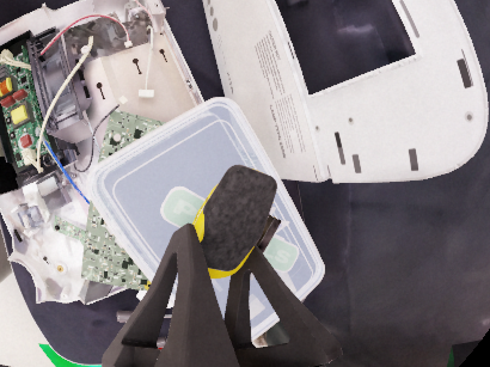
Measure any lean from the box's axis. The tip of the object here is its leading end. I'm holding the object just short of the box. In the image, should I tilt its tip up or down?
Down
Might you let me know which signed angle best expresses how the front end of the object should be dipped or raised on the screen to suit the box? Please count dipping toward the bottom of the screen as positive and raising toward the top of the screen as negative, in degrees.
+12°
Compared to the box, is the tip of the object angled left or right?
Left.
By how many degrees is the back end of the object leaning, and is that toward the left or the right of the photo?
7°, toward the right.
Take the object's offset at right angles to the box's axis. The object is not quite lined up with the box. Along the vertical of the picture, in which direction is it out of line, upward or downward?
Upward
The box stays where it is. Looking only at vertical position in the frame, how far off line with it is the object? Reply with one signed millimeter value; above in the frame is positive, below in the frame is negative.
+21.5 mm
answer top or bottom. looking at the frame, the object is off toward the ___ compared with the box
top
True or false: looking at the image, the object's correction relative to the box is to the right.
True
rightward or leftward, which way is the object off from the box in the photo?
leftward
